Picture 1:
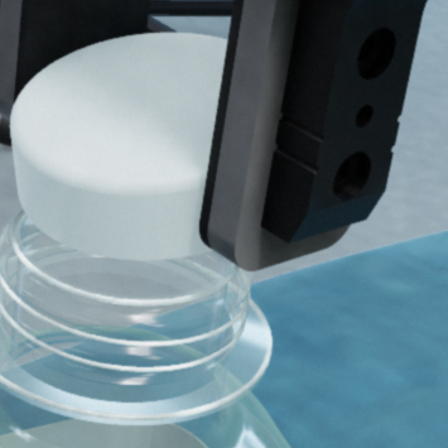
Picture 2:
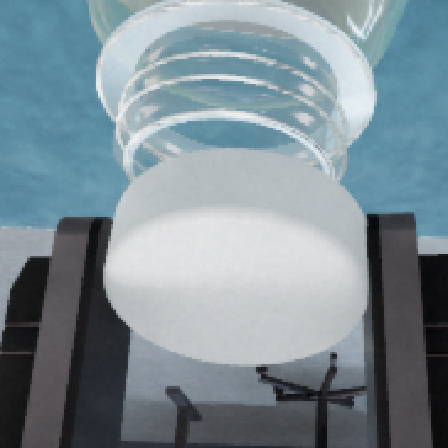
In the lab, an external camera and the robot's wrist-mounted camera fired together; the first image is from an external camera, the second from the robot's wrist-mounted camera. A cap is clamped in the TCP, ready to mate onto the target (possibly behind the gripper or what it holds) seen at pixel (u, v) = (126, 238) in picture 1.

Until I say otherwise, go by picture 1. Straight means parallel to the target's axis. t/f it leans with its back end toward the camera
true
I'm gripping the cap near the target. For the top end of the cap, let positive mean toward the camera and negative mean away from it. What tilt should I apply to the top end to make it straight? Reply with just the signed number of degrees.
-8.2
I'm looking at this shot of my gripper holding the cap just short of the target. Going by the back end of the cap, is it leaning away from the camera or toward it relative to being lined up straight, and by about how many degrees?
Toward the camera, 8.2°
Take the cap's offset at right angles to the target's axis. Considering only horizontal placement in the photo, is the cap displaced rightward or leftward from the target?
It's displaced rightward.
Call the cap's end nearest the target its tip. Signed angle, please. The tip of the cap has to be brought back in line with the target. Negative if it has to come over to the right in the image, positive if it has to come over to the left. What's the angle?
10.5°
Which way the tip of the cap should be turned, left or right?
It should be turned to the left.
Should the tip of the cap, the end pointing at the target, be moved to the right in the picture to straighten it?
No
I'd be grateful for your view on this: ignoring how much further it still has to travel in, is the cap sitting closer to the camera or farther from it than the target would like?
farther
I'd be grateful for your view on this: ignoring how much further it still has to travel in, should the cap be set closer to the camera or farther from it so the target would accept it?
closer
